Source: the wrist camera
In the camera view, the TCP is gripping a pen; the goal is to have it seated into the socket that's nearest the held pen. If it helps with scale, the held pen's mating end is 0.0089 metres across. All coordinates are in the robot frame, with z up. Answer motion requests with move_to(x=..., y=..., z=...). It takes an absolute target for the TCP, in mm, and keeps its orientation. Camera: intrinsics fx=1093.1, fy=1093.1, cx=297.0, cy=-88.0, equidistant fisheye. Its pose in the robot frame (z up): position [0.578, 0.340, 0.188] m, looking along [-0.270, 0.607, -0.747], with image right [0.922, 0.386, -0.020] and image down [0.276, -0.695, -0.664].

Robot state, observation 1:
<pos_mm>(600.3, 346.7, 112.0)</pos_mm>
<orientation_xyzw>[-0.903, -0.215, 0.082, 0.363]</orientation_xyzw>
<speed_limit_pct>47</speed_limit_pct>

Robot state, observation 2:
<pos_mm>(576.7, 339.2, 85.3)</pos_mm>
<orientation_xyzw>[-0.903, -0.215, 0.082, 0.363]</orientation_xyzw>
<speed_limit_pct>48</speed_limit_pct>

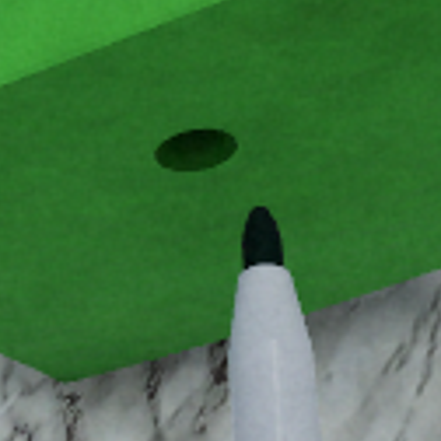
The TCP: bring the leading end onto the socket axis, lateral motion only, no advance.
move_to(x=571.9, y=335.9, z=83.9)
